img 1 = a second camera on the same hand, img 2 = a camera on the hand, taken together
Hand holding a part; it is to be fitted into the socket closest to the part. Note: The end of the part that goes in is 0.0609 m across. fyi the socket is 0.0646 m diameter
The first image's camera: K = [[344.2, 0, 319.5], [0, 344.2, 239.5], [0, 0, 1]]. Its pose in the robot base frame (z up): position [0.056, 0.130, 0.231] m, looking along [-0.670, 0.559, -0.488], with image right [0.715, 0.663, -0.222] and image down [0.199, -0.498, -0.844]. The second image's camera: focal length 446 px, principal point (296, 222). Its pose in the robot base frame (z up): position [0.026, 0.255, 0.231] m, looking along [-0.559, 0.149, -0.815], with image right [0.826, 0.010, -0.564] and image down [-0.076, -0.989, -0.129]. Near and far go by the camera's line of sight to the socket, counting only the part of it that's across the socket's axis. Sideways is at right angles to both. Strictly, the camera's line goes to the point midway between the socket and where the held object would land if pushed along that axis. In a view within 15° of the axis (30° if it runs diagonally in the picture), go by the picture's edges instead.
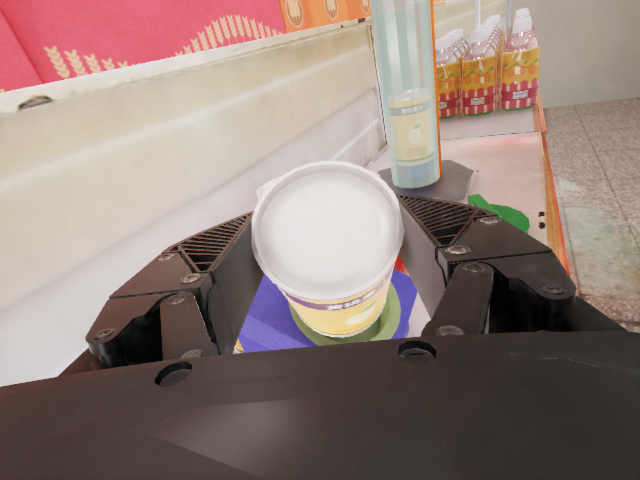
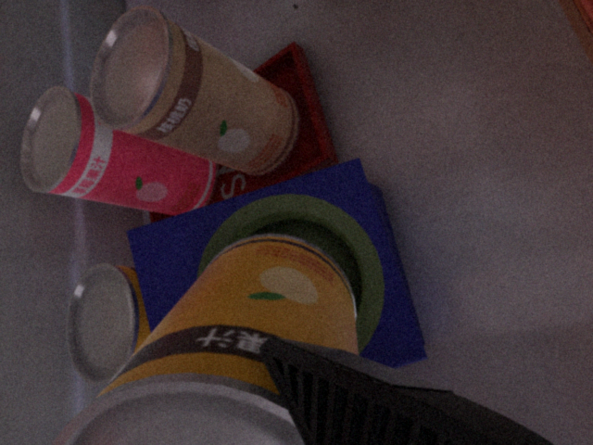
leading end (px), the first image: (338, 288)
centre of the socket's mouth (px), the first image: (345, 298)
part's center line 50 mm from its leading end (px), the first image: (333, 261)
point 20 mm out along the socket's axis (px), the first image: (352, 283)
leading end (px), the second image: (274, 311)
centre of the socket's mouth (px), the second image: (288, 286)
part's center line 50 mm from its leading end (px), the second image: (248, 391)
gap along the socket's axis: 19.8 mm
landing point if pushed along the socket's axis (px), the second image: (280, 309)
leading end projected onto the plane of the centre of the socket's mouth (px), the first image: (332, 303)

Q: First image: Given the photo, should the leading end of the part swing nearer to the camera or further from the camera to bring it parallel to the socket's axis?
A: nearer

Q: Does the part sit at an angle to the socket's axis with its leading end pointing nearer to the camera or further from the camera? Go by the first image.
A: further

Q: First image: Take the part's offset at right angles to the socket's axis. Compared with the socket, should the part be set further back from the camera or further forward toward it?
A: Further back

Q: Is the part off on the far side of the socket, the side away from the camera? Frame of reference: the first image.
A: No

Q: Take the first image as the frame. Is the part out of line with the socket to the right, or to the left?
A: left

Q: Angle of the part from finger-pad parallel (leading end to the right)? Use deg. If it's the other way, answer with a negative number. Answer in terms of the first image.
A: 0.2

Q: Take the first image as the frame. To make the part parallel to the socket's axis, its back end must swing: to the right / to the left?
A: right

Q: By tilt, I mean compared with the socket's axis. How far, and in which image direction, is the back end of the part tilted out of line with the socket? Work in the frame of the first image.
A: 8.5° to the left

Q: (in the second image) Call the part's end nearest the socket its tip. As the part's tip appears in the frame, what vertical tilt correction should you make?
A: Tip tilted down

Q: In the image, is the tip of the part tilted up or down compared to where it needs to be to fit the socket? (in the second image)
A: up

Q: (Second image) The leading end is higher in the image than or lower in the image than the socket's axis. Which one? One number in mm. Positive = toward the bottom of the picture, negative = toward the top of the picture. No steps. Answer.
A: 9.5
